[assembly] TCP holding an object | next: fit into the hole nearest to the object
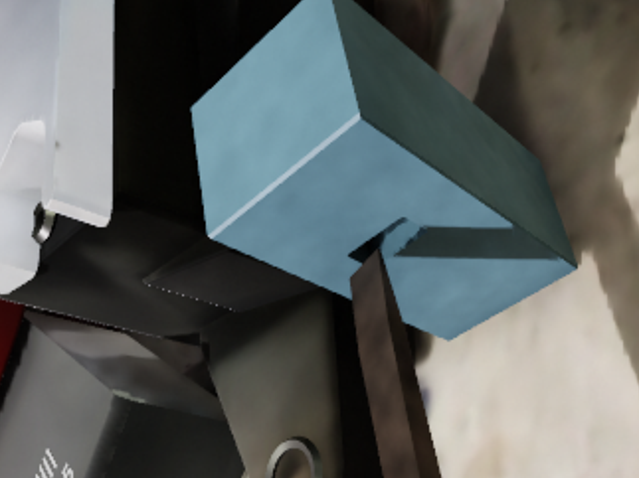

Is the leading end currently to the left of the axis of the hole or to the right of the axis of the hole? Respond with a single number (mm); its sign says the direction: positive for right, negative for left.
-5
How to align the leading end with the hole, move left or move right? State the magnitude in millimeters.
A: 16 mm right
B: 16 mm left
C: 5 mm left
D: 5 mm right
D
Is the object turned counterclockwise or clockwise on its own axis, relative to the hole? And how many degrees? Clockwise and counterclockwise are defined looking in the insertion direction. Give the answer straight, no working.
16.0 deg counterclockwise
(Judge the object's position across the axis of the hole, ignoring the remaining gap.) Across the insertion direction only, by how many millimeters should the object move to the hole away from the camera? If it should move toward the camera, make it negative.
+3 mm
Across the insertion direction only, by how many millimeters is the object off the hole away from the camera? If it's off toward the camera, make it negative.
-3 mm
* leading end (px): (364,264)
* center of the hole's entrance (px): (387,243)
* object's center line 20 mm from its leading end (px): (385,359)
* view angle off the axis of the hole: 55.4 deg
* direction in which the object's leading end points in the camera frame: [-0.20, -0.89, 0.40]
